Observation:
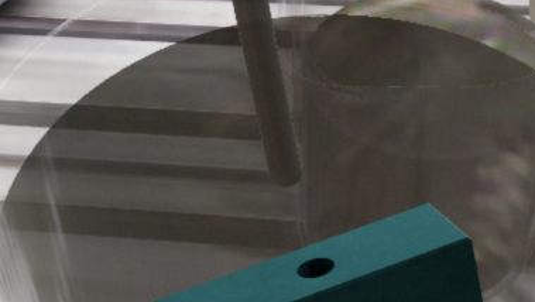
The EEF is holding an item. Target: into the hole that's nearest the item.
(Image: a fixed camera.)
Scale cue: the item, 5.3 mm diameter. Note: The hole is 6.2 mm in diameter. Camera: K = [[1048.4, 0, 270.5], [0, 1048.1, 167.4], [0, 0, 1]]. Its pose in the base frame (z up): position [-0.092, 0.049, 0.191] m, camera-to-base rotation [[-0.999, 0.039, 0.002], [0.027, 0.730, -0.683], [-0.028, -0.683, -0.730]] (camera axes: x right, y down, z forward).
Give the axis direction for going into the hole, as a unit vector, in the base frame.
[-0.20, 0.39, -0.90]
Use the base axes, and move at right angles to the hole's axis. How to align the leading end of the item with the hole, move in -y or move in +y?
+y
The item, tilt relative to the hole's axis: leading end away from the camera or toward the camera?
Toward
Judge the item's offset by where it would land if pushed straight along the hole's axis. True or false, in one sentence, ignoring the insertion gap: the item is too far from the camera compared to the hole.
True, it is too far from the camera.
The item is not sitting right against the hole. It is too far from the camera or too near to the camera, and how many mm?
Too far from the camera, by 6.4 mm.
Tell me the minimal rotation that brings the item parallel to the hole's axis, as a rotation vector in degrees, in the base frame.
[-2, 2, 1]
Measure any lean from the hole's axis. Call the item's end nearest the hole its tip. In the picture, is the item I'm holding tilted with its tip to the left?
Yes
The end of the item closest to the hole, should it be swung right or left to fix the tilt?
It should be swung right.
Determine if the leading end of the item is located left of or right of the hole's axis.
Left
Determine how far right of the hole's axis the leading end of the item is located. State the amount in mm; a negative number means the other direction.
-1.0
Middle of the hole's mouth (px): x=315, y=267
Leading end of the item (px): x=288, y=186
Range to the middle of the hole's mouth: 16.9 cm
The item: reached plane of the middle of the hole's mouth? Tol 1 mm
No
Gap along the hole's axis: 12.2 mm
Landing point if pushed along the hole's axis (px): x=305, y=251
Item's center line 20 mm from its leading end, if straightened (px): x=259, y=70
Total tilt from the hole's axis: 3°
